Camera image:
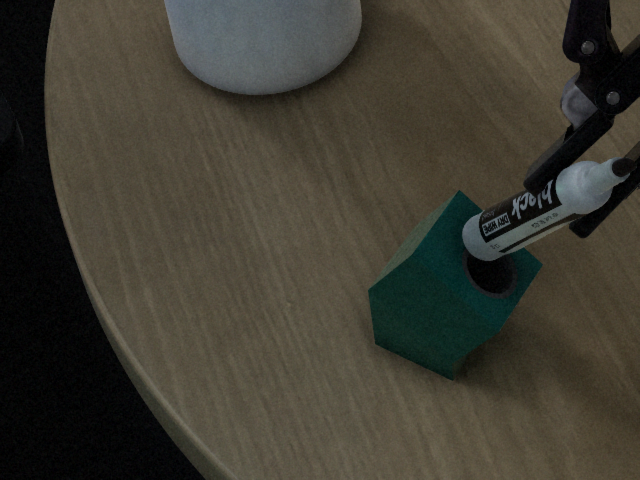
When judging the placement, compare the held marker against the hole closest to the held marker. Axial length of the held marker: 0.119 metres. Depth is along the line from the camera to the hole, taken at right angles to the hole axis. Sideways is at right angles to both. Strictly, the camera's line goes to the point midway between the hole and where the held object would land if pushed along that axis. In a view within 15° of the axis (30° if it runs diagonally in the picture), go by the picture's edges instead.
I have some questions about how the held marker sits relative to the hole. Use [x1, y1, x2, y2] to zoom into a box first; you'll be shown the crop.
[380, 140, 590, 350]
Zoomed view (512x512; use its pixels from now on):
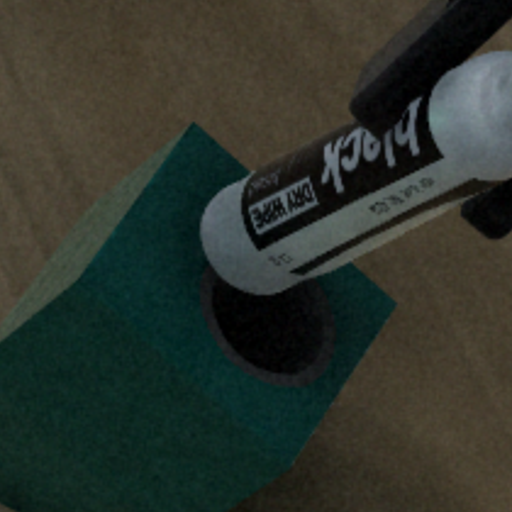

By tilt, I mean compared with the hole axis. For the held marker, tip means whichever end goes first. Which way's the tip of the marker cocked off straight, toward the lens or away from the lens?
Away

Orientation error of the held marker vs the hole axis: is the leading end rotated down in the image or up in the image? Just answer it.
up

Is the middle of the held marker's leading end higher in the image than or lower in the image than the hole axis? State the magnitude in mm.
11 mm higher

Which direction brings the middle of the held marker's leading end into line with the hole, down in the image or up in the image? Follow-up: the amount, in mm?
11 mm down
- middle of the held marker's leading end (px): x=253, y=239
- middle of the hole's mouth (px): x=267, y=316
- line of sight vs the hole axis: 39°
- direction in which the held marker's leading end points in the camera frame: [-0.31, 0.20, 0.93]
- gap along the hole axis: 5 mm
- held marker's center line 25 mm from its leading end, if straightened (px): x=337, y=175
